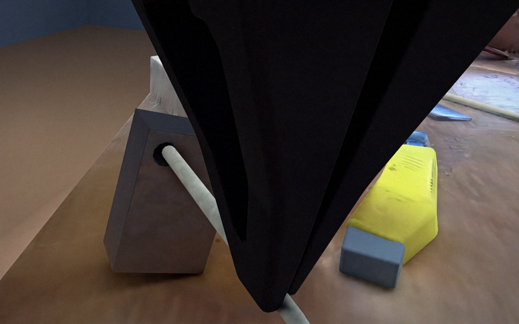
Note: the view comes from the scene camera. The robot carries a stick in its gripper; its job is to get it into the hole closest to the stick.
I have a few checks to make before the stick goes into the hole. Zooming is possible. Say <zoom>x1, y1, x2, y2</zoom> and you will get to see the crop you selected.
<zoom>120, 90, 220, 190</zoom>
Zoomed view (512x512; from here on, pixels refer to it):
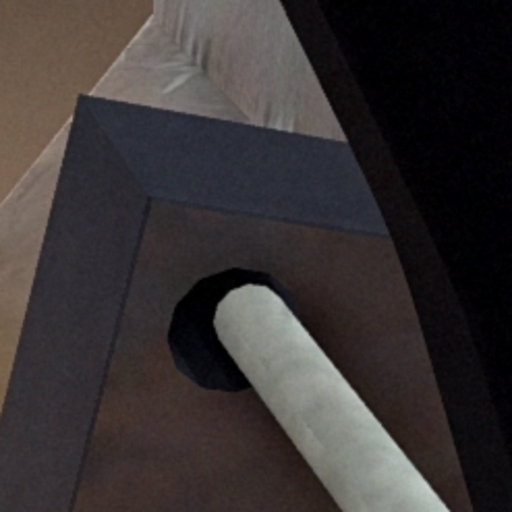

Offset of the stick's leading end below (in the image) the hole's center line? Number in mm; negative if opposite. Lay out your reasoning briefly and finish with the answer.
Leading end at (249, 317), hole at (234, 330)
Gap along the axis ≈ 4.8 mm
Pushed straight in, it lands at (230, 290)
Its miss has a component of 40.2 px up in the image
Scale that way ≈ 13.39 px/mm
Offset = 40.2 / 13.39 = 3.0 mm
=> -3.0
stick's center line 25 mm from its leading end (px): (371, 478)
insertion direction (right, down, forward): [-0.42, -0.40, 0.82]
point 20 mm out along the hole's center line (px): (319, 456)
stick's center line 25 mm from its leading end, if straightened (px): (363, 482)
